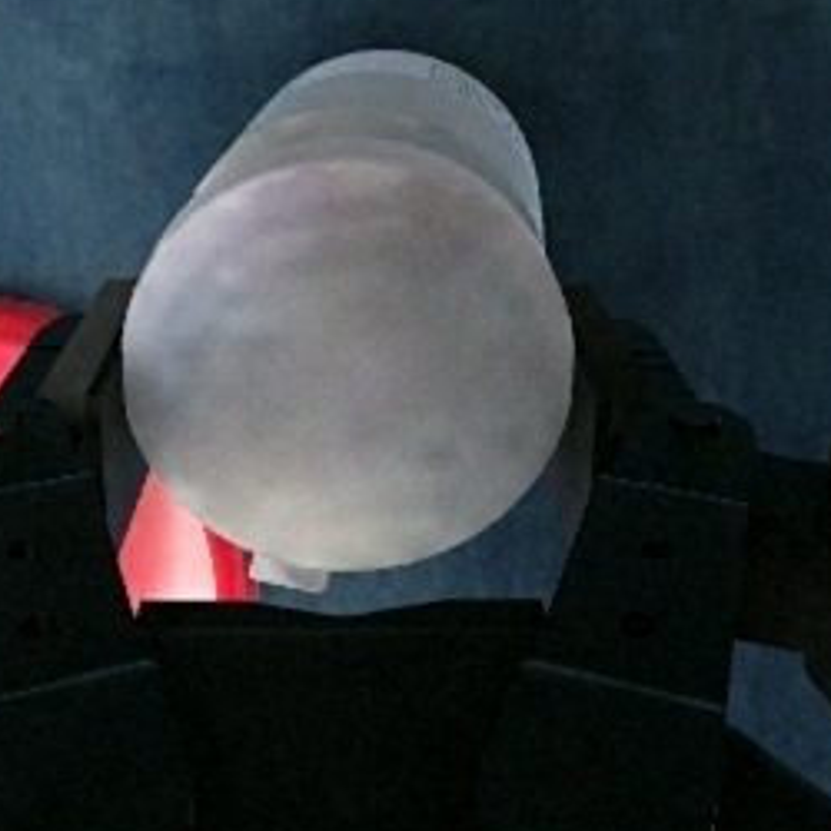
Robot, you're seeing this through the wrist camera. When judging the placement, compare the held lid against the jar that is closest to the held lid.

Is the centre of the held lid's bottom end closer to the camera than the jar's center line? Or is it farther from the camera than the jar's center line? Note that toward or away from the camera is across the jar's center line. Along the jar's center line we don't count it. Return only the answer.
farther
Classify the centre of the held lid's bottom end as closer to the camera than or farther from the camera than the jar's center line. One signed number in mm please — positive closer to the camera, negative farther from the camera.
-3.6
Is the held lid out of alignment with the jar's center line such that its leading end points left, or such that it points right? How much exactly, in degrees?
6.3° left
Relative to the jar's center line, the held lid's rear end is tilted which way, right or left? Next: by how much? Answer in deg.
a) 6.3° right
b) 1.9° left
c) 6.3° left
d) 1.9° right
a
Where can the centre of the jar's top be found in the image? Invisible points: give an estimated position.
(357, 292)
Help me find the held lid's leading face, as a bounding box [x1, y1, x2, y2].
[135, 136, 560, 524]
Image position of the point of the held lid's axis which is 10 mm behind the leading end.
(349, 378)
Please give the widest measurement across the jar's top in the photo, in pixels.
381
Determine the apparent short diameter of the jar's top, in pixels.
351
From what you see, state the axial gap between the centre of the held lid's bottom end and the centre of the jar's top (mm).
6.7
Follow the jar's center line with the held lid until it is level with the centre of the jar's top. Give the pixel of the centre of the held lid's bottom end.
(356, 319)
